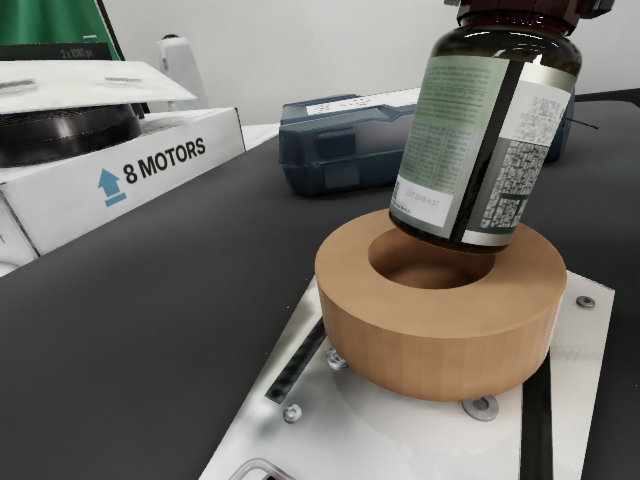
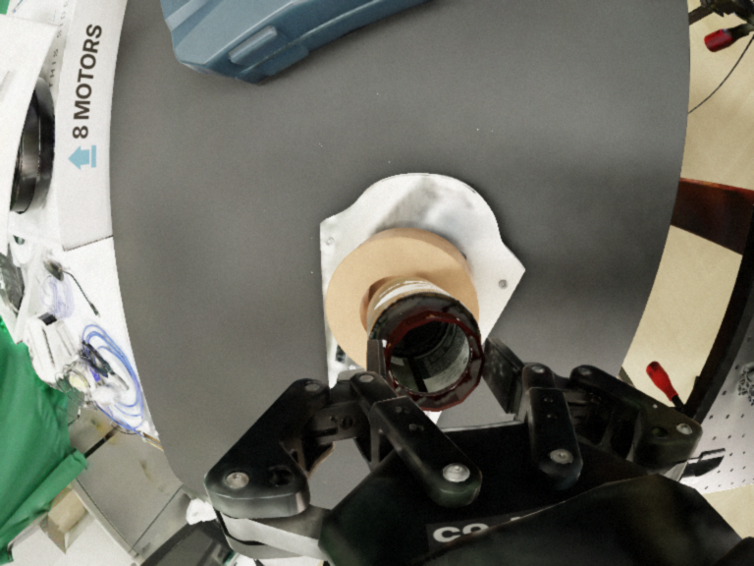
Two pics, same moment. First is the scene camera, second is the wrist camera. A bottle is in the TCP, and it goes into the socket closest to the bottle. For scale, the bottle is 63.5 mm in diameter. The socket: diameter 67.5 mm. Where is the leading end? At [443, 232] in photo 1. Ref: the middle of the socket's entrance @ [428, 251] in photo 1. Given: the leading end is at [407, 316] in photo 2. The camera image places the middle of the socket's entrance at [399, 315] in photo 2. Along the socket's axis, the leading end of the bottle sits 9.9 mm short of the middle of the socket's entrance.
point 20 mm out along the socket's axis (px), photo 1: [428, 219]
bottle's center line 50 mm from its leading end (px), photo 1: [474, 139]
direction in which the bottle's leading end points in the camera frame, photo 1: [-0.18, 0.91, 0.36]
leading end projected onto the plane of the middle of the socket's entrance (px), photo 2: [409, 310]
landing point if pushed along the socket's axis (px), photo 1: [442, 248]

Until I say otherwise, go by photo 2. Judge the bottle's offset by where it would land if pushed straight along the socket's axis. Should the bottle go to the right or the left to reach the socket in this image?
The left

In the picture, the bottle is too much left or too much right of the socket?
Too much right

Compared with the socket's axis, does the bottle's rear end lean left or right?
right

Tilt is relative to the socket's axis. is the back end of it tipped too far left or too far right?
right

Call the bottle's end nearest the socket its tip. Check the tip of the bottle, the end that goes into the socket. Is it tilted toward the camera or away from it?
Away from it

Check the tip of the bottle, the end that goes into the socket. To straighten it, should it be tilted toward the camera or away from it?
Toward the camera

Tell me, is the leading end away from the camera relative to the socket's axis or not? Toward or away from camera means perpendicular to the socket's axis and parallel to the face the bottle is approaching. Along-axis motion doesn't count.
no

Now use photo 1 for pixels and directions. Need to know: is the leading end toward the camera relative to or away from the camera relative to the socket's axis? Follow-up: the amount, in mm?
away, 4.3 mm

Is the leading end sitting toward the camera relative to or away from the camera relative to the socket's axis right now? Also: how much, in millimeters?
away, 4.3 mm
